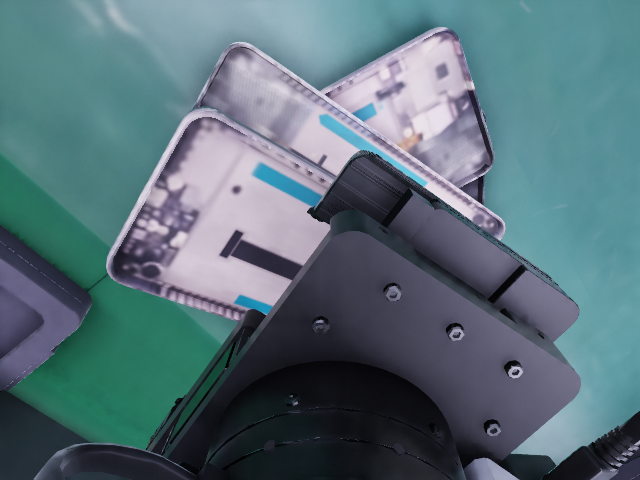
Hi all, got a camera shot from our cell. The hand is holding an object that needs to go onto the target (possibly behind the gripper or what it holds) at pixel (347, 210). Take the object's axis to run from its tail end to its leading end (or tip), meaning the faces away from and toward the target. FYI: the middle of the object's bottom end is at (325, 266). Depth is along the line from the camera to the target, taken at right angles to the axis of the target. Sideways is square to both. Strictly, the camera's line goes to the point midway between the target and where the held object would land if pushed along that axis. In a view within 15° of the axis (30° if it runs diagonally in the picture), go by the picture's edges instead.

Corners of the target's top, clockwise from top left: (233, 31), (513, 226), (426, 333), (146, 191)
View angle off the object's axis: 40.1°
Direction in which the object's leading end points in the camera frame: [-0.26, -0.54, 0.80]
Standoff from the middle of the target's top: 21.7 mm
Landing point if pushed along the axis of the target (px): (317, 246)
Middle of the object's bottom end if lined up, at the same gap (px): (358, 227)

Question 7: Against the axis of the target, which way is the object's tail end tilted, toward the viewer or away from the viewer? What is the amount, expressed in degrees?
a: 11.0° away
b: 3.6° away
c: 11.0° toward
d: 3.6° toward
a

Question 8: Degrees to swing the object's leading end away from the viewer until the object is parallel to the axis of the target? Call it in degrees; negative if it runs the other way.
+11.0

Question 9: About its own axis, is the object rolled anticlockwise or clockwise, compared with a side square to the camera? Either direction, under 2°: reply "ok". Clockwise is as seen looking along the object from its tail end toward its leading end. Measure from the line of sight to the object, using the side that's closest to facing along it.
Anticlockwise

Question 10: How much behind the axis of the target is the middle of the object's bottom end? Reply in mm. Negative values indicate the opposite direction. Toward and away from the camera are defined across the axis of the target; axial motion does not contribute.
+9.9

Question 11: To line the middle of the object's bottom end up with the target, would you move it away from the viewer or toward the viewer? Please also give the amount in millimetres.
9.9 mm toward

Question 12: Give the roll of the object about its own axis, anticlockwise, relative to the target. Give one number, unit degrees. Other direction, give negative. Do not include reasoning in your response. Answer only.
-0.3

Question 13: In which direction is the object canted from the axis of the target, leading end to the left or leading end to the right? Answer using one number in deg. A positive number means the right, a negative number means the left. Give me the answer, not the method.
-0.7
